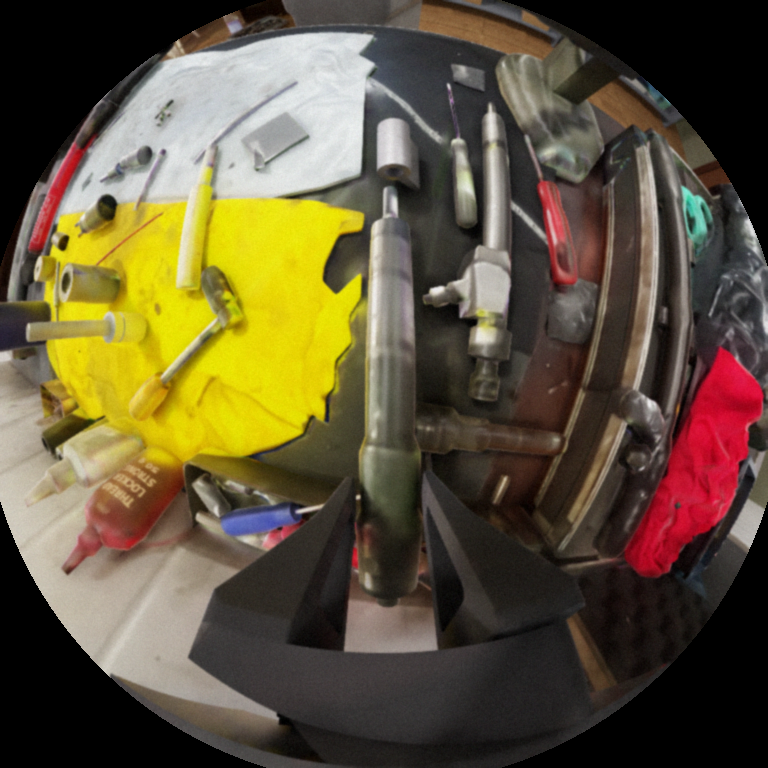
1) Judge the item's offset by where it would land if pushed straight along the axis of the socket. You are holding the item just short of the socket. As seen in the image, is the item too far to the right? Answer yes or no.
No

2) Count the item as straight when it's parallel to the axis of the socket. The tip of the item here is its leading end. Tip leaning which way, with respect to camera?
Away from the camera.

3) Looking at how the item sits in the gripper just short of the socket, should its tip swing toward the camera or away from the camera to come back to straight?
Its tip should swing 16° toward the camera.

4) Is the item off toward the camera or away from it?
toward
